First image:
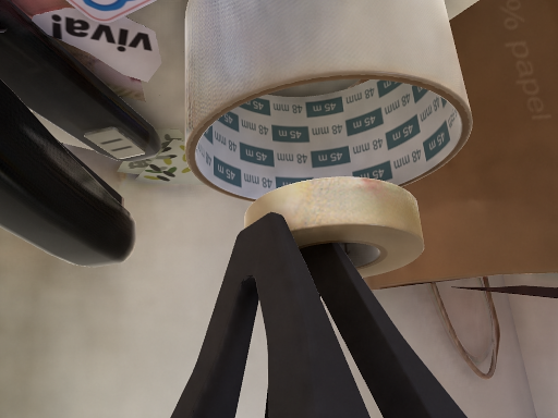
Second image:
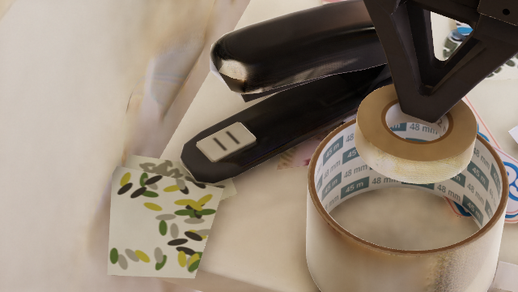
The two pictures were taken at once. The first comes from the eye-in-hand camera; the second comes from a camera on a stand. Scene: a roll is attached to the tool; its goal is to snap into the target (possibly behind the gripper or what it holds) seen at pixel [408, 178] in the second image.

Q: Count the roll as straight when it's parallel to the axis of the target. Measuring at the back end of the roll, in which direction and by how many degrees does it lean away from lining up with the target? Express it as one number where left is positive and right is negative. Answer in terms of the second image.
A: -3°
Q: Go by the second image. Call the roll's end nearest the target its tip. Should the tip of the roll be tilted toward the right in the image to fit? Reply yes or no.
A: yes
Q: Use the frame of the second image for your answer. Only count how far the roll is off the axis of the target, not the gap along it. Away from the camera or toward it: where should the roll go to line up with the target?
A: Toward it
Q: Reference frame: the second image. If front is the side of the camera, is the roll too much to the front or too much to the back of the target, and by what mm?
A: Too much to the back, 2 mm.
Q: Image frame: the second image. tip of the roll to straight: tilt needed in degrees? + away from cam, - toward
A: +4°
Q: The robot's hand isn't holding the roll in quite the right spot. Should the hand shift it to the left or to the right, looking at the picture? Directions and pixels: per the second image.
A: It should shift it to the left.
